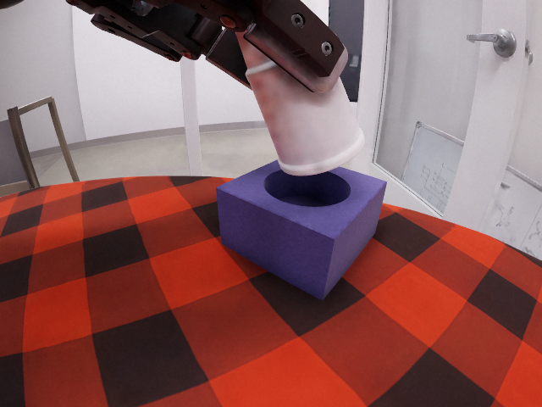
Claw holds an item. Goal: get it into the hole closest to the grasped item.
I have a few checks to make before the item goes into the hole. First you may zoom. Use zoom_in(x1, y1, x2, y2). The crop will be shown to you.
zoom_in(160, 50, 390, 280)
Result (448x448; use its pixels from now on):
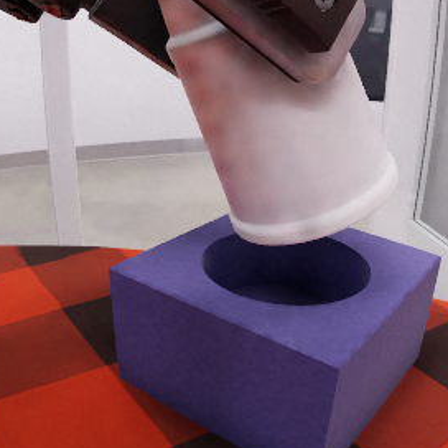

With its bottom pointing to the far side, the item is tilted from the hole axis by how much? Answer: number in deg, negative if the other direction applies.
+8

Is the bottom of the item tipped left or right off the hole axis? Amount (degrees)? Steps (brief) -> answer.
Bottom at (314, 196)
30 mm back along its center line: (271, 85)
If it were straight, that would be at (324, 76)
The difference has a component of 51.6 px left
At about 4.37 px/mm, that's 51.6 / 4.37 = 11.8 mm
Its top leans asin(11.8 / 30) = 23° that way, so its bottom points right
=> right, 23 degrees

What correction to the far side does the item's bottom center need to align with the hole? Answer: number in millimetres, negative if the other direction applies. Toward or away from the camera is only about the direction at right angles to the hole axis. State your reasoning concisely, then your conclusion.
Bottom at (314, 196), hole at (286, 261)
Gap along the axis ≈ 19.4 mm
Pushed straight in, it lands at (308, 266)
Its miss has a component of 2.8 px to the near side
Scale that way ≈ 1.65 px/mm
Offset = 2.8 / 1.65 = 1.7 mm
=> +1.7

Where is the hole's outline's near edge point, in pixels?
(280, 304)

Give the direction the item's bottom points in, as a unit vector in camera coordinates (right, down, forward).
[0.40, 0.76, 0.51]

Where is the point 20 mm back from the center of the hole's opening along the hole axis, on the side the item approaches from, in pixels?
(292, 190)

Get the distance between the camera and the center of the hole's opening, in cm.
14.4 cm

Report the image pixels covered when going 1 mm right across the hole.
3.7

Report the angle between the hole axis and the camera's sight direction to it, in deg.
64 degrees

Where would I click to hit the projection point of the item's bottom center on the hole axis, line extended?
(291, 192)

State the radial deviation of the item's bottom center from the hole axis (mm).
6.1 mm
